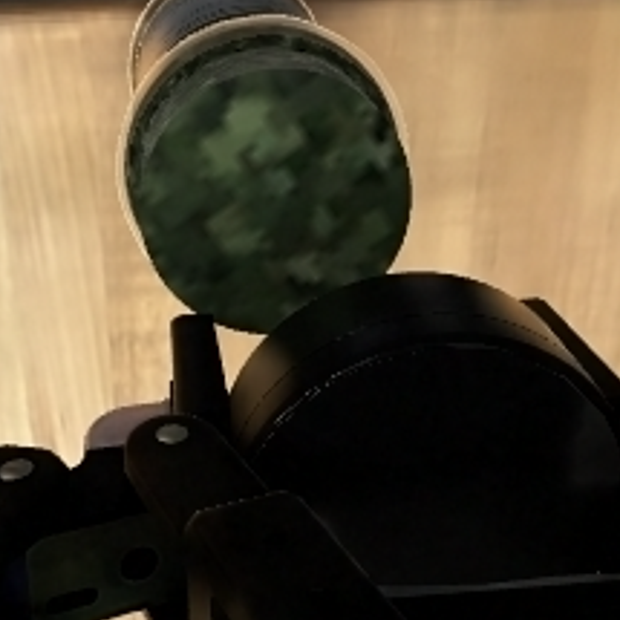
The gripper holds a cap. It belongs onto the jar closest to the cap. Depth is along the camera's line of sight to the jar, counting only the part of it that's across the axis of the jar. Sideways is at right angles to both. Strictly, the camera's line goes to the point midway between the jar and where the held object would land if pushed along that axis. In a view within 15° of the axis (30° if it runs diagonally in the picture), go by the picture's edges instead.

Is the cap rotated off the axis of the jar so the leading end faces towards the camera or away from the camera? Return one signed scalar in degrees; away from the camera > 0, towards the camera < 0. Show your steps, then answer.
If it were straight, the cap would be seen about 34° from end-on
It's seen about 33° from end-on
Its rear end leans 34 - 33 = 1° towards the camera, so its leading end points away from the camera
Answer: 1
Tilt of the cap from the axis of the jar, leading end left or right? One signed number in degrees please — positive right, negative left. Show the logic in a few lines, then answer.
Leading end at (396, 438)
10 mm back along its center line: (413, 477)
If it were straight, that would be at (413, 477)
The difference has a component of 0.3 px left
At about 7.77 px/mm, that's 0.3 / 7.77 = 0.0 mm
Its rear end leans asin(0.0 / 10) = 0° that way
Answer: 0
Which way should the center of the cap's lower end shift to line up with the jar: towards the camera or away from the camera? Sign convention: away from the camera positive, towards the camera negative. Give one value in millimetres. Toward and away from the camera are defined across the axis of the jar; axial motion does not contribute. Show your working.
Leading end at (396, 438), jar at (275, 210)
Gap along the axis ≈ 27.3 mm
Pushed straight on, it lands at (360, 353)
Its miss has a component of 164.0 px away from the camera
Scale that way ≈ 5.83 px/mm
Offset = 164.0 / 5.83 = 28.1 mm
Answer: -28.1
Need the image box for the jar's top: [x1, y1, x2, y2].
[138, 67, 411, 335]
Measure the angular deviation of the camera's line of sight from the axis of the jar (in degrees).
19
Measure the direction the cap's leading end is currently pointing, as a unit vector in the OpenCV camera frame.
[-0.04, -0.49, 0.87]
